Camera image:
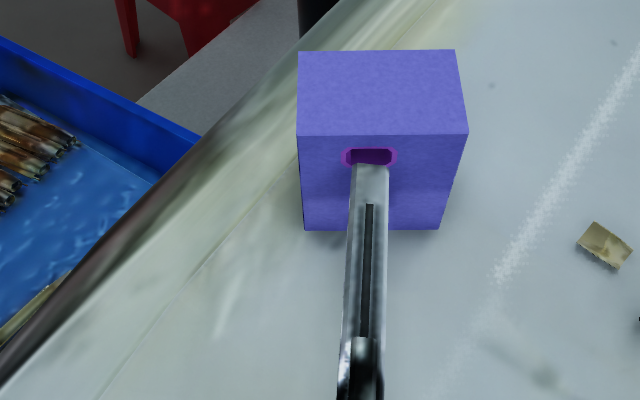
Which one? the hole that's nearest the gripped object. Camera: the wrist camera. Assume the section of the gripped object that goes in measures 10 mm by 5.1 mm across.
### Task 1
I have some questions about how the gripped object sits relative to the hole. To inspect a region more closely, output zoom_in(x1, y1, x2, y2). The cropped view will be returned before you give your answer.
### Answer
zoom_in(290, 110, 470, 290)
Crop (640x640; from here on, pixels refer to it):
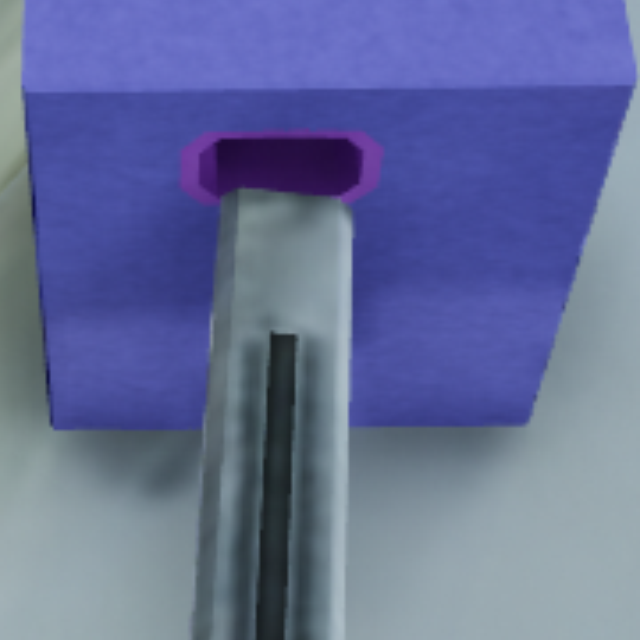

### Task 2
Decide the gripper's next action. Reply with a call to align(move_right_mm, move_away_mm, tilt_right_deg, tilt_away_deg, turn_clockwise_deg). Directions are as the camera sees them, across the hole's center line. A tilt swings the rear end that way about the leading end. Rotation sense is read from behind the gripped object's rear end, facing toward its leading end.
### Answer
align(-0.2, 1.6, 5, 4, -5)

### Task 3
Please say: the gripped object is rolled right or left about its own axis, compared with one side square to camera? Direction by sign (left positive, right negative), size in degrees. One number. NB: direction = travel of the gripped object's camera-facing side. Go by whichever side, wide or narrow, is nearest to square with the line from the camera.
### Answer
-6

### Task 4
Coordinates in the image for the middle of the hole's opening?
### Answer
(280, 167)

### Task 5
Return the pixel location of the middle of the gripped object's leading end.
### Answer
(285, 213)

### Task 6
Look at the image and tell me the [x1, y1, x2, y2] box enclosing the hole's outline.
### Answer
[198, 136, 364, 197]

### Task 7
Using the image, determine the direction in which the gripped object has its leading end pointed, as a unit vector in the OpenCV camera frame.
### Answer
[0.09, -0.81, 0.58]

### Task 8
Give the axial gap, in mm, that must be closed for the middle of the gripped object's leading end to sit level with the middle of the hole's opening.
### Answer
5.5 mm

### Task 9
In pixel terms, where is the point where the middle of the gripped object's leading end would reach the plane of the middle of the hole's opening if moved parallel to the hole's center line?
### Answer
(282, 155)
